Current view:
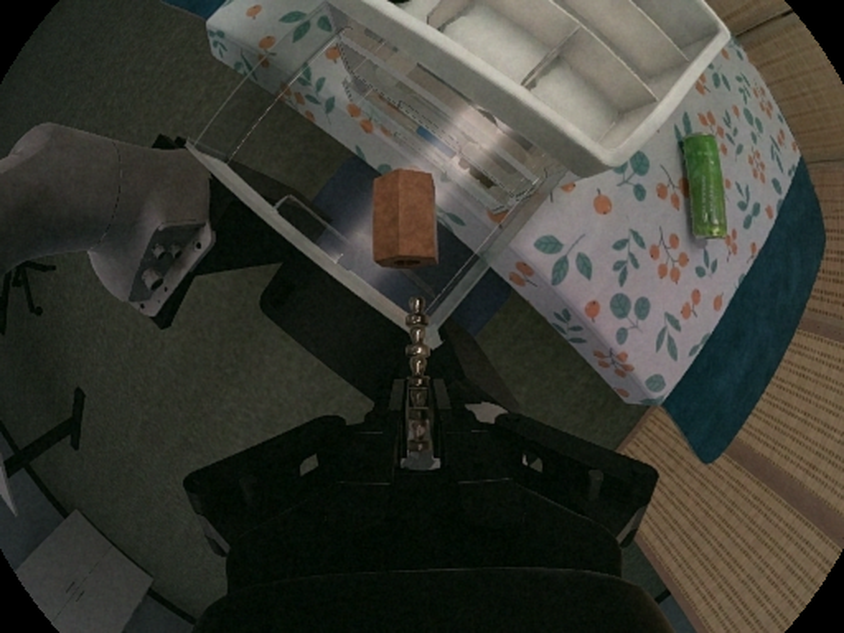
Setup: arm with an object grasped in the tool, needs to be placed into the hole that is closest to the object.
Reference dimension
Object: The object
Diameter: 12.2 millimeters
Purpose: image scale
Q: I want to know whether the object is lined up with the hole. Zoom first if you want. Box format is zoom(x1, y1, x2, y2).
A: zoom(320, 200, 520, 400)
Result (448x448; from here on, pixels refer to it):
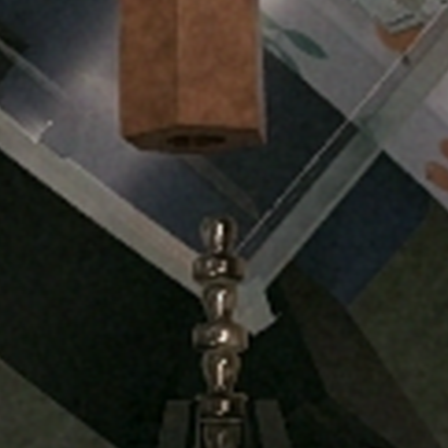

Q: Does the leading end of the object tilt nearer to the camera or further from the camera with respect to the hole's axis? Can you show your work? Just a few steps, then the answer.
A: If it were straight, the object would be seen about 84° from end-on
It's seen about 72° from end-on
Its back end leans 84 - 72 = 12° nearer to the camera, so its leading end points further from the camera
So: Further
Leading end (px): [218, 218]
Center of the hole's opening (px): [195, 140]
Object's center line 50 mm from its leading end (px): [222, 436]
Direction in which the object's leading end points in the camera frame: [-0.02, -0.97, 0.26]
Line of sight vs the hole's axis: 78°
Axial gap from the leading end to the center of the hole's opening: 19.4 mm
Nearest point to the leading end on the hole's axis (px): [197, 220]
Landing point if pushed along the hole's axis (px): [215, 136]
